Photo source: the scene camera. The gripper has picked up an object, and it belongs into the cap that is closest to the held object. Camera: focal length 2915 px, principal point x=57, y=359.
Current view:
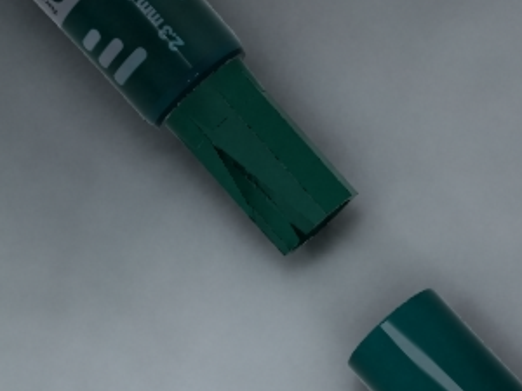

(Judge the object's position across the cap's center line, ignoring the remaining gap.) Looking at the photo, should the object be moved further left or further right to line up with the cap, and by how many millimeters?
Further left, 3.0 mm
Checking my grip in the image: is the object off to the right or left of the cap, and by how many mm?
Right, 3.0 mm
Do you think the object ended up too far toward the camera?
No
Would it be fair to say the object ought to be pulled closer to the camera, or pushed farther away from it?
pulled
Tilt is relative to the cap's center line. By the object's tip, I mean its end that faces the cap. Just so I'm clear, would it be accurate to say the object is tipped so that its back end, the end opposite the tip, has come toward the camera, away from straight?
Yes
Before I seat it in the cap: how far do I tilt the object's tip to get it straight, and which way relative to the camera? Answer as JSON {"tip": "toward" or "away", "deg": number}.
{"tip": "toward", "deg": 9}
